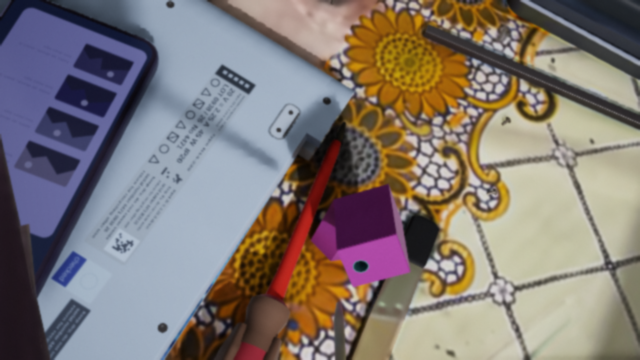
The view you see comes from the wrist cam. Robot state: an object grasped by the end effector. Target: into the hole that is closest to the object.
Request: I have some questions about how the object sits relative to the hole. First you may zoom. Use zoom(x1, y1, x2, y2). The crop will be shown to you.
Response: zoom(240, 200, 400, 360)
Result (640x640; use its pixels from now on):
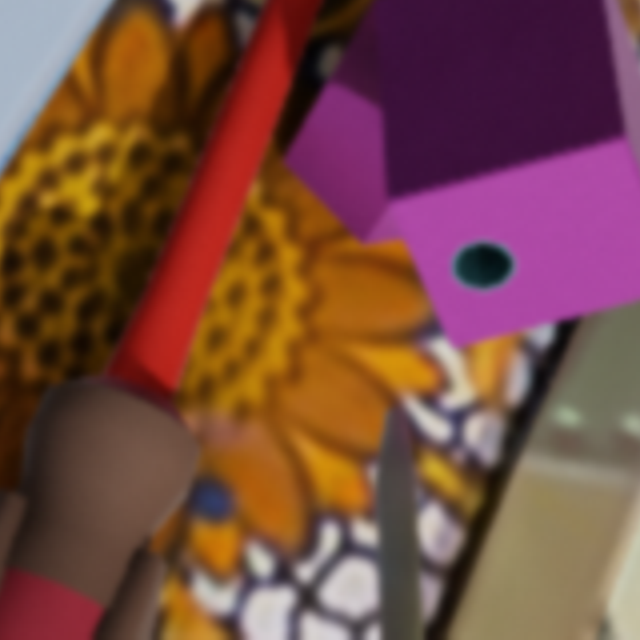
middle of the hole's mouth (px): (483, 265)
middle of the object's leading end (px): (394, 409)
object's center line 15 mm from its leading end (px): (397, 502)
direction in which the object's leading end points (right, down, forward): [0.00, -0.42, 0.91]
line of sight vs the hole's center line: 42°
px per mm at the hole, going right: 9.9
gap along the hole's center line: 19.9 mm
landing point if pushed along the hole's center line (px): (387, 270)
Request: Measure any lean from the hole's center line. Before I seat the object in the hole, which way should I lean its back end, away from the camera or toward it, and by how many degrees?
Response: Away from the camera, by 10 degrees.
